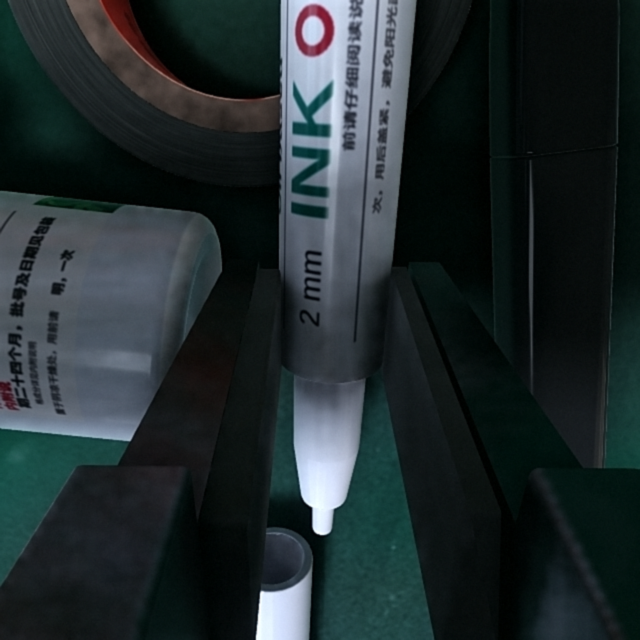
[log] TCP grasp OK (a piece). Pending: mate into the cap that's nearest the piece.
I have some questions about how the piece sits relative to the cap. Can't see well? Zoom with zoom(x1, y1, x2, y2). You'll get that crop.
zoom(90, 300, 430, 640)
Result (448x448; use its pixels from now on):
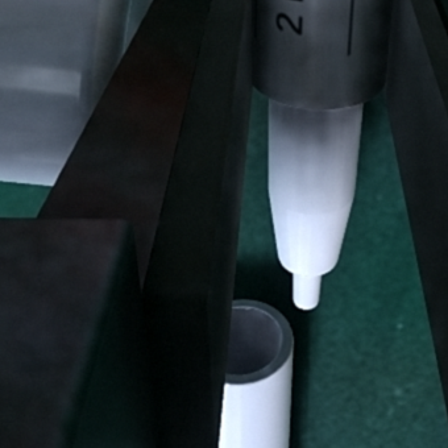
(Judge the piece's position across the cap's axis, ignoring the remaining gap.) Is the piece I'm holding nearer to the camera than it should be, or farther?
It's nearer than it should be.
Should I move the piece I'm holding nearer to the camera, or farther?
I should move it farther.
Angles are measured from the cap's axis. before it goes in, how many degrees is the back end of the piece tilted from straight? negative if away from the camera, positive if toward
-2°
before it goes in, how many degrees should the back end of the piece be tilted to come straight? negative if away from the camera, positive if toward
+2°
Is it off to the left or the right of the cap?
right
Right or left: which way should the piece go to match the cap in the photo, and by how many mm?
Left, 8.5 mm
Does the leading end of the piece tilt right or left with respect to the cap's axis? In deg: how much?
left, 1 degree
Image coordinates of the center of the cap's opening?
(241, 339)
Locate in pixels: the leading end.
(305, 306)
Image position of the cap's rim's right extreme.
(281, 338)
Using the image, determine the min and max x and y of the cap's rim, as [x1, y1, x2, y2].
[200, 307, 280, 373]
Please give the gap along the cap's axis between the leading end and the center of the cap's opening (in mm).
12.7 mm
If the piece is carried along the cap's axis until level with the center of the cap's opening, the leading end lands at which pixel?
(303, 376)
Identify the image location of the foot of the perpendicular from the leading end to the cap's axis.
(239, 270)
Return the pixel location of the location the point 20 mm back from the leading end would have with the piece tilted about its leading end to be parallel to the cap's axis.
(310, 177)
